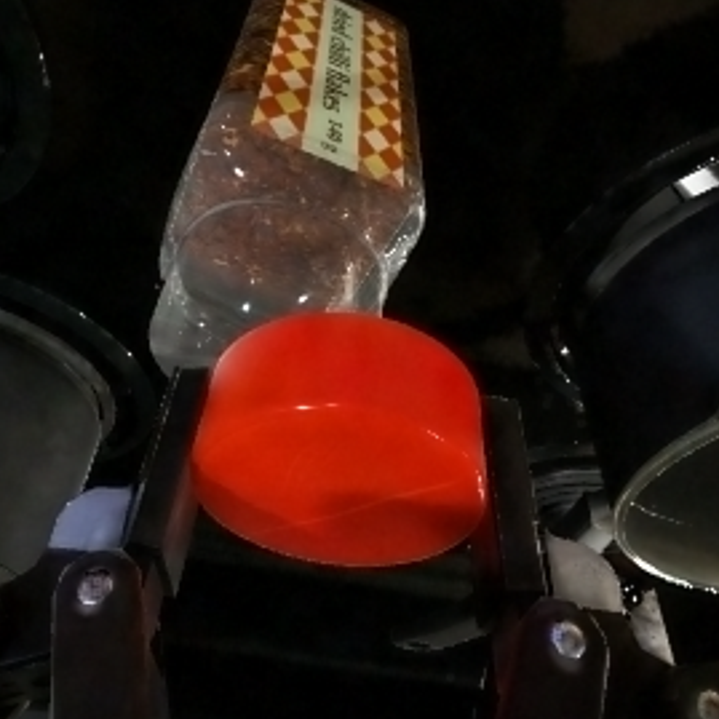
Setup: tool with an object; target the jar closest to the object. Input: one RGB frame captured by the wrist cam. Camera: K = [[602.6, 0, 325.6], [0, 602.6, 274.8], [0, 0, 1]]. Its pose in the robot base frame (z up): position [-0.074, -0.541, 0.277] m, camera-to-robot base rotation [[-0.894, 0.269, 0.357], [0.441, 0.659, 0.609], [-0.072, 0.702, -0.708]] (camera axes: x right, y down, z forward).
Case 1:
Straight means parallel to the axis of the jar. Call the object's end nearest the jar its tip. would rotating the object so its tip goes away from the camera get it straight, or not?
no
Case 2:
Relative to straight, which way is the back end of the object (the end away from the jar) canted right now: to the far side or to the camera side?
Camera side
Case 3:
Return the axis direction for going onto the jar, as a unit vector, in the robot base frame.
[0.00, 0.00, -1.00]
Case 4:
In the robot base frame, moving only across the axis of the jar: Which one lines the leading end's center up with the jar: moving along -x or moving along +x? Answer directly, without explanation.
+x
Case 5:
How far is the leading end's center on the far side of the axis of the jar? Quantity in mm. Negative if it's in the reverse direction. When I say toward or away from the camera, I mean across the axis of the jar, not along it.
4
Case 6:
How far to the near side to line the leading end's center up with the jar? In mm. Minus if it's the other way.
4
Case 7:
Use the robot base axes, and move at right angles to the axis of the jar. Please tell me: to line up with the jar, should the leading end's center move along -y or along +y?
-y
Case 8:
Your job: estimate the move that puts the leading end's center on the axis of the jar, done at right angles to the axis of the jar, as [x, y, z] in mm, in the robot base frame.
[13.0, -12.2, 0.0]
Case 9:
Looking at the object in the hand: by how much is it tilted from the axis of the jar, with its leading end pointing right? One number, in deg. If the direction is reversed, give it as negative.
2
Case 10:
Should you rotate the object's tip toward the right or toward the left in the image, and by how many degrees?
Toward the left, 2°
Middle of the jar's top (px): [265, 357]
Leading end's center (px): [342, 404]
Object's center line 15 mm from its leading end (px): [337, 468]
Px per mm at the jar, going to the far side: 2.8
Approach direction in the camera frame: [0.07, -0.70, 0.71]
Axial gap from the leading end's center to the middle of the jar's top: 7 mm
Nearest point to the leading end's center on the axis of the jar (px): [260, 385]
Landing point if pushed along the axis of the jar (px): [344, 377]
